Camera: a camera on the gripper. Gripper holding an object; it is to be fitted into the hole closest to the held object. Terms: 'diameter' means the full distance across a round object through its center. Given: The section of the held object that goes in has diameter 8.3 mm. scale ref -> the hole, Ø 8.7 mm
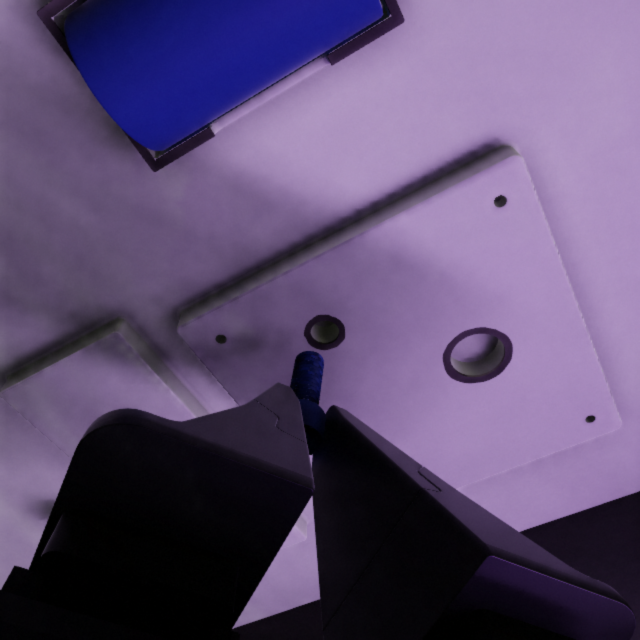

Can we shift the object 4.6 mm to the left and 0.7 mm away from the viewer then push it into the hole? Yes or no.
No. That move goes the wrong way. Tilt the object's rear end 6° to the right and 6° toward the viewer, pivoting on its leading end. Shift the object 4.6 mm to the right and 0.7 mm away from the viewer. Then push it straight in.

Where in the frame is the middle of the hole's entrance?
[324, 332]

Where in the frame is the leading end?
[309, 361]

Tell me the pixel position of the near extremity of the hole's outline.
[324, 320]

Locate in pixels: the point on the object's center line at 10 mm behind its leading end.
[305, 386]

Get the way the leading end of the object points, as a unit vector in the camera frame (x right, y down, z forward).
[0.10, -0.63, 0.77]

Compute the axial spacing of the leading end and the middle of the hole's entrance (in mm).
15.3 mm

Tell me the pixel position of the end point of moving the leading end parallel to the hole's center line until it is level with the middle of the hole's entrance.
[309, 331]

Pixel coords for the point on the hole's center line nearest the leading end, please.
[326, 363]
